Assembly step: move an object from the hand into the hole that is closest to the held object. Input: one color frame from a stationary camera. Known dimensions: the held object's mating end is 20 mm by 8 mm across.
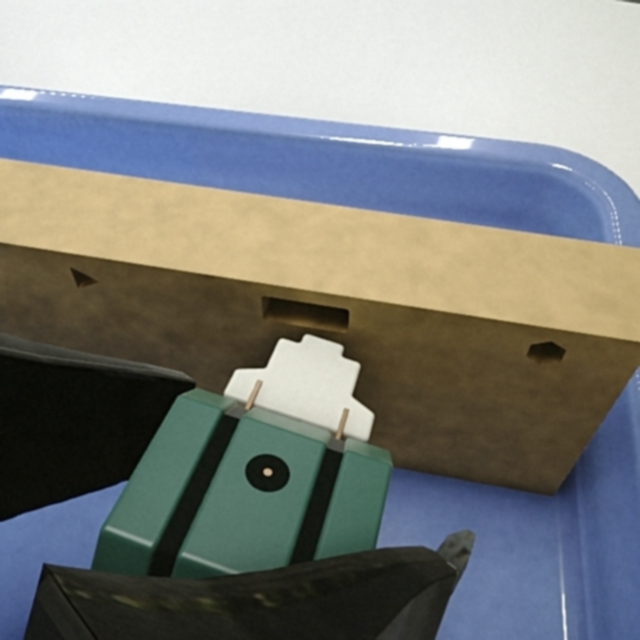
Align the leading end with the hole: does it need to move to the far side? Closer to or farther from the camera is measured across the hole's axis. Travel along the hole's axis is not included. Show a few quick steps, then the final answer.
Leading end at (321, 350), hole at (305, 314)
Gap along the axis ≈ 4.5 mm
Pushed straight in, it lands at (325, 335)
Its miss has a component of 15.3 px to the far side
Scale that way ≈ 2.52 px/mm
Offset = 15.3 / 2.52 = 6.1 mm
Answer: no
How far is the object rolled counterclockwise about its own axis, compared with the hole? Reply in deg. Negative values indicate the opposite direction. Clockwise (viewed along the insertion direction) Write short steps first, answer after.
Across its leading end, its midline runs from (302, 344) to (341, 356)
Matched to the hole, that would run from (302, 346) to (342, 354)
So it's rolled about 8° clockwise
Answer: -8
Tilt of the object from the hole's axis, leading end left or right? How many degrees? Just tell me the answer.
right, 5°
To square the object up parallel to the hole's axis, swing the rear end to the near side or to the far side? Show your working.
If it were straight, the object would be seen about 54° from end-on
It's seen about 43° from end-on
Its rear end leans 54 - 43 = 11° to the near side, so its leading end points to the far side
Answer: far side
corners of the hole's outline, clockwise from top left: (261, 295), (349, 309), (347, 333), (263, 319)
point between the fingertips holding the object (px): (291, 492)
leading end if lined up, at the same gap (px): (301, 329)
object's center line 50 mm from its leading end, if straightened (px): (273, 551)
